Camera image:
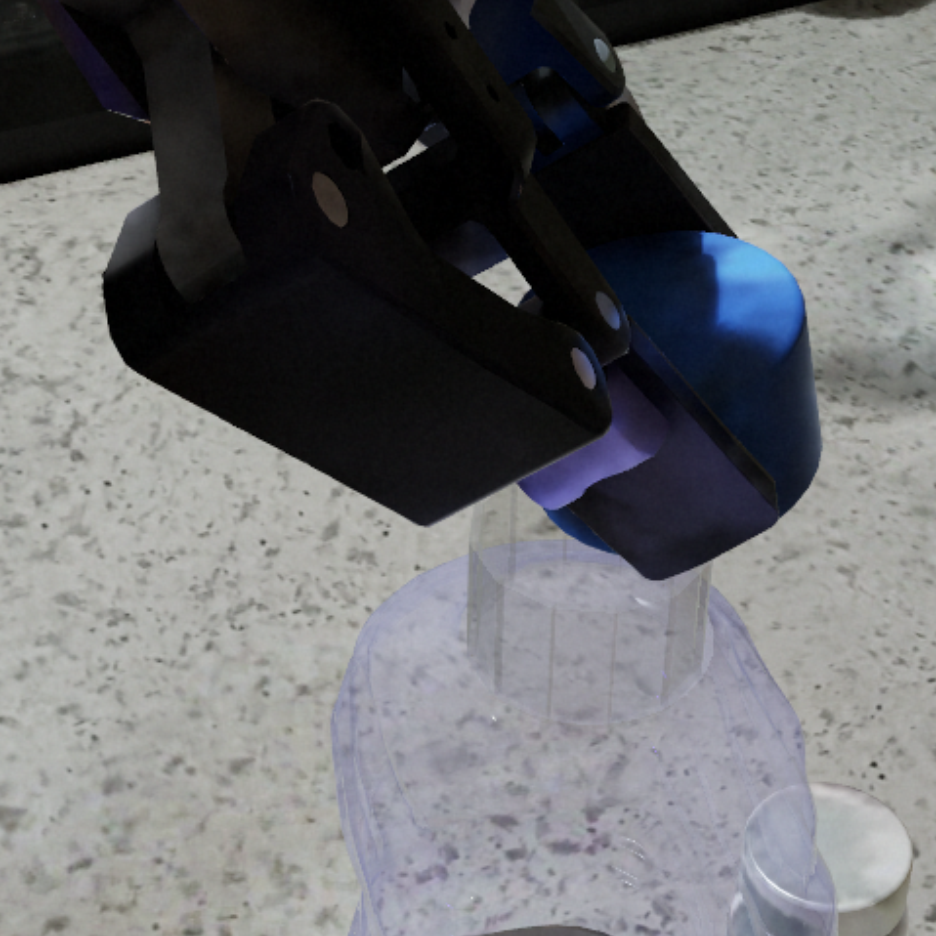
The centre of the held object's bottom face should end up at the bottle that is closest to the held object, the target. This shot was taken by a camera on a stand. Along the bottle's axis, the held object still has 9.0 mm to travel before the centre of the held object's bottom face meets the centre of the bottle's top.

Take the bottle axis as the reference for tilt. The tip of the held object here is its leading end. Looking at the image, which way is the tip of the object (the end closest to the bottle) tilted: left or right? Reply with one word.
right
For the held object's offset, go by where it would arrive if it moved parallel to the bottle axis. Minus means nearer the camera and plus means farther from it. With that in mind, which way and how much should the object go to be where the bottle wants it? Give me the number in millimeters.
-5.7 mm
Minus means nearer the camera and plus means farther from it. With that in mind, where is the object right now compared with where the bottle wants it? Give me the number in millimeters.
+5.7 mm
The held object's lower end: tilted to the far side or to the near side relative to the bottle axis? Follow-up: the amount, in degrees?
3 degrees to the far side
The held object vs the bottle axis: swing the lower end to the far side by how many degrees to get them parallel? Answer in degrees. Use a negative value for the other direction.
-3
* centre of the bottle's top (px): [592, 530]
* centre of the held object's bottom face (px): [677, 463]
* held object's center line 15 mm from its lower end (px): [663, 383]
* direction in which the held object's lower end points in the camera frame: [0.18, 0.73, 0.66]
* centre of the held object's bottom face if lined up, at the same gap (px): [595, 482]
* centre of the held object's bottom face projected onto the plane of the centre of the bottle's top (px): [673, 511]
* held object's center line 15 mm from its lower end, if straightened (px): [684, 380]
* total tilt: 12 degrees
